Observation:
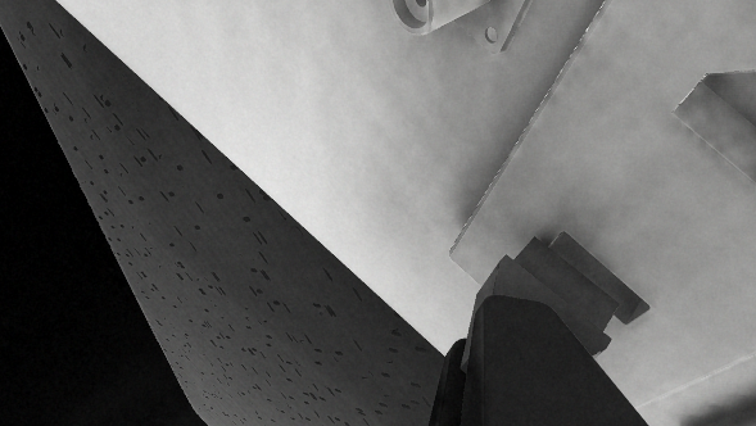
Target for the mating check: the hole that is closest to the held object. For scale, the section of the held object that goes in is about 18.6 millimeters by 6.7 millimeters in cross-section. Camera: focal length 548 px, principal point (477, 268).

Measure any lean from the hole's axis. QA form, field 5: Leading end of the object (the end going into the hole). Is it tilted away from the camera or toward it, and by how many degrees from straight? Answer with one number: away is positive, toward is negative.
6°
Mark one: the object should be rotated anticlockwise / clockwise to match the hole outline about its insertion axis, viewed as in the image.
clockwise
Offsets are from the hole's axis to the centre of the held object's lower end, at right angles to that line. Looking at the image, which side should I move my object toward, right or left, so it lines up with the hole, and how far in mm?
Right, 3.6 mm
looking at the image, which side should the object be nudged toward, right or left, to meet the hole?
right
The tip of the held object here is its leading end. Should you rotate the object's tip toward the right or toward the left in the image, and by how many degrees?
Toward the right, 2°
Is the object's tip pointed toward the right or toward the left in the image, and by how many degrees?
Toward the left, 2°
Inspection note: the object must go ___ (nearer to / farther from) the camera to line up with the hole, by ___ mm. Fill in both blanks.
Nearer to, 2.6 mm
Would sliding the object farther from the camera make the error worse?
Yes
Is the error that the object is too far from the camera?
Yes
